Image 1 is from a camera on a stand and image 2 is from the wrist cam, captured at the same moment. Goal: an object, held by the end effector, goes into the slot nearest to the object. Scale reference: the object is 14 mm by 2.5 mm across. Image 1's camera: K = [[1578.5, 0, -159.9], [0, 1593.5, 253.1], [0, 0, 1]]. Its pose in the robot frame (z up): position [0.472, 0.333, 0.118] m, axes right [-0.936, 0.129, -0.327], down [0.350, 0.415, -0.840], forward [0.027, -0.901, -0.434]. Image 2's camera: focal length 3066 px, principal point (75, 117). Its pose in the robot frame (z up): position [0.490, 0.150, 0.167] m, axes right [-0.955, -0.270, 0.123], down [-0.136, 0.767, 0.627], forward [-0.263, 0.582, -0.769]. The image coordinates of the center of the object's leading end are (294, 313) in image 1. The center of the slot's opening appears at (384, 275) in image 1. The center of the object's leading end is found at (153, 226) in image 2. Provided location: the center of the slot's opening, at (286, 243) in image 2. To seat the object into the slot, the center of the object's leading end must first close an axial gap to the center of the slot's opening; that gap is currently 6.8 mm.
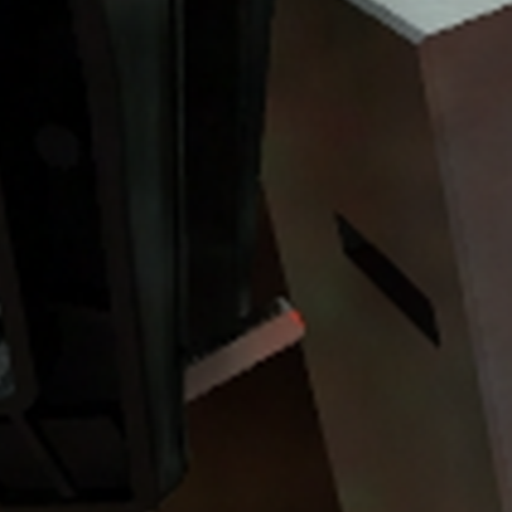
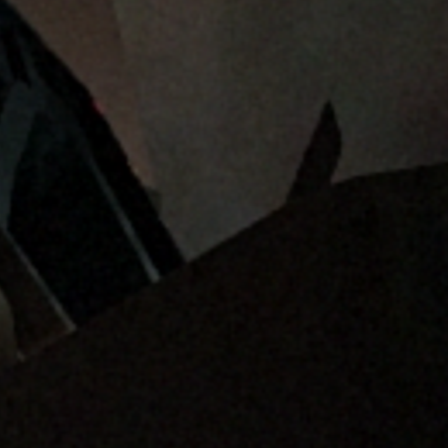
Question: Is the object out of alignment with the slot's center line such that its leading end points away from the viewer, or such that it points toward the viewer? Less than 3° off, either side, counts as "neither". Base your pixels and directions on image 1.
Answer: Toward
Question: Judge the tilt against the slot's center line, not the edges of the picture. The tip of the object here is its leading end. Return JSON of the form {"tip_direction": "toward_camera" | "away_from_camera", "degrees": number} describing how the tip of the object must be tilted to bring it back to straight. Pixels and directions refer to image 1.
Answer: {"tip_direction": "away_from_camera", "degrees": 10.6}
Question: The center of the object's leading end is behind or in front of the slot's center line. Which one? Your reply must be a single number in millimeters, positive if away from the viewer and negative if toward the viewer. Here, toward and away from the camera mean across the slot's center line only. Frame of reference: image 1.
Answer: 0.0
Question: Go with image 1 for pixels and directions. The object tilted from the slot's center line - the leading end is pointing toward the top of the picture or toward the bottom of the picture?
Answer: Up
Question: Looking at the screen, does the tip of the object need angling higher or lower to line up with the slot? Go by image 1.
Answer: Lower
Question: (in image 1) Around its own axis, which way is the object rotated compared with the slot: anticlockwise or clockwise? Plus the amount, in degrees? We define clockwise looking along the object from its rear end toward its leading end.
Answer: Anticlockwise, 8.6°
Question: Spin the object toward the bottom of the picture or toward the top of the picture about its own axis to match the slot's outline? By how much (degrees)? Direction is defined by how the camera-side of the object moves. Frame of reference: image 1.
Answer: Down, 8.6°
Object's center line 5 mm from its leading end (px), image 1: (230, 349)
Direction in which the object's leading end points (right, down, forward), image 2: [0.94, 0.33, 0.11]
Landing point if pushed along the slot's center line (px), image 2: (284, 243)
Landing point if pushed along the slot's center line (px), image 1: (386, 279)
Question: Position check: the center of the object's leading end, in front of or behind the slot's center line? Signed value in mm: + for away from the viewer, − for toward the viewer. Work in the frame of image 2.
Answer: 0.3
